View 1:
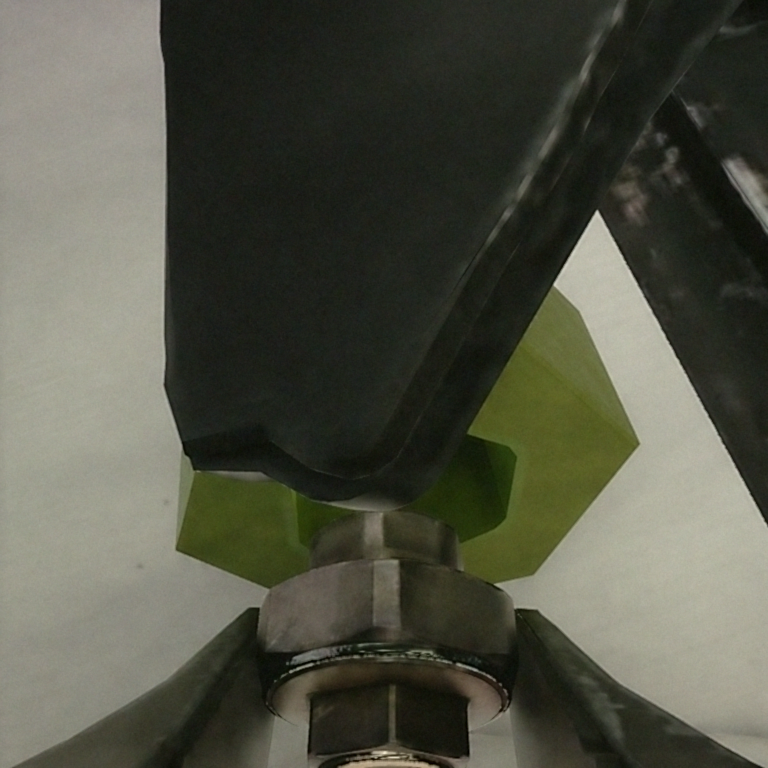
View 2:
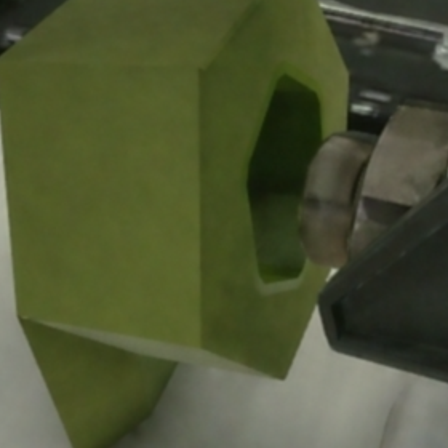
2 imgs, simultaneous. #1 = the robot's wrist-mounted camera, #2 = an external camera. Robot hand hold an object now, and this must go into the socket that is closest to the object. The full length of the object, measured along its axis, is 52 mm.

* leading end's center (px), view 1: [387, 542]
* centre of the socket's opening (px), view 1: [404, 500]
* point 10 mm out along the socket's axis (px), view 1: [412, 546]
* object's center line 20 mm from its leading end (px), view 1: [387, 651]
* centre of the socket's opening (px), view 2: [291, 183]
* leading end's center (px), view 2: [325, 195]
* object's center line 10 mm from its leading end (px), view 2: [372, 205]
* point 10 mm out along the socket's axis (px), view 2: [337, 187]
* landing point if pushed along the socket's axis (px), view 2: [284, 191]
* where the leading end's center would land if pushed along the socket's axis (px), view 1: [381, 502]
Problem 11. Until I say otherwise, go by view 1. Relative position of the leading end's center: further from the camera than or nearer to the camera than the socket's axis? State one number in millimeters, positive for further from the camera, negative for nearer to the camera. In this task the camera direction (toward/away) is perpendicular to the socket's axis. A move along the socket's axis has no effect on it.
-0.8
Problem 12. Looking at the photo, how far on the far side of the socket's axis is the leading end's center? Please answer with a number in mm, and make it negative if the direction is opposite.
-0.8
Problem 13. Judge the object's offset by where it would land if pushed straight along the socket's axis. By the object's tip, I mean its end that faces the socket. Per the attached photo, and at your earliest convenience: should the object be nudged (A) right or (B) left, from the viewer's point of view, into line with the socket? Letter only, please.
A
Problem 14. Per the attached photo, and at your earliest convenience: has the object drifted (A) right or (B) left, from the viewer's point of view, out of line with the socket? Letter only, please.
B
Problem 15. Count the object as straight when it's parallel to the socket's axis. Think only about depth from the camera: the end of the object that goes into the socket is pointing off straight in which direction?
Toward the camera
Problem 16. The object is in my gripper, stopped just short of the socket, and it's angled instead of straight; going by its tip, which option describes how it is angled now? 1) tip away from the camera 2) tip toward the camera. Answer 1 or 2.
2
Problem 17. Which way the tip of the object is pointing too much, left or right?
It points too much to the right.
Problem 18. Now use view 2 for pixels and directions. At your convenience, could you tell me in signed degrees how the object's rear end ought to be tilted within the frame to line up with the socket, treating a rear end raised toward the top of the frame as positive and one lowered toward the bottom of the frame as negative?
+7°
